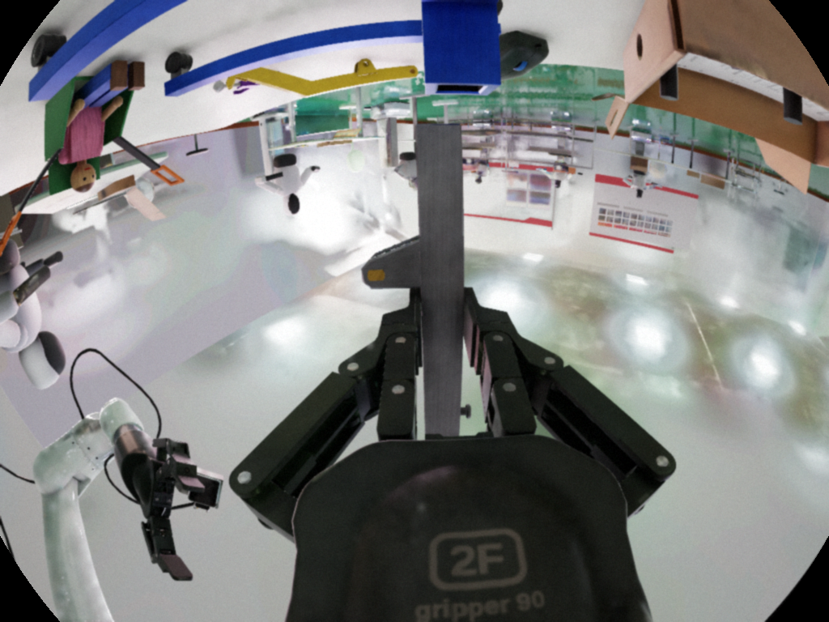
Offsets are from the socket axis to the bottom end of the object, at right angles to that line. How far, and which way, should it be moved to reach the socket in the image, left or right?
10.9 mm right

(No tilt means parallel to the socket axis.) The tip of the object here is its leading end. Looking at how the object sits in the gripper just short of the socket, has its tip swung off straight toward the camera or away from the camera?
Its tip has swung 9° away from the camera.
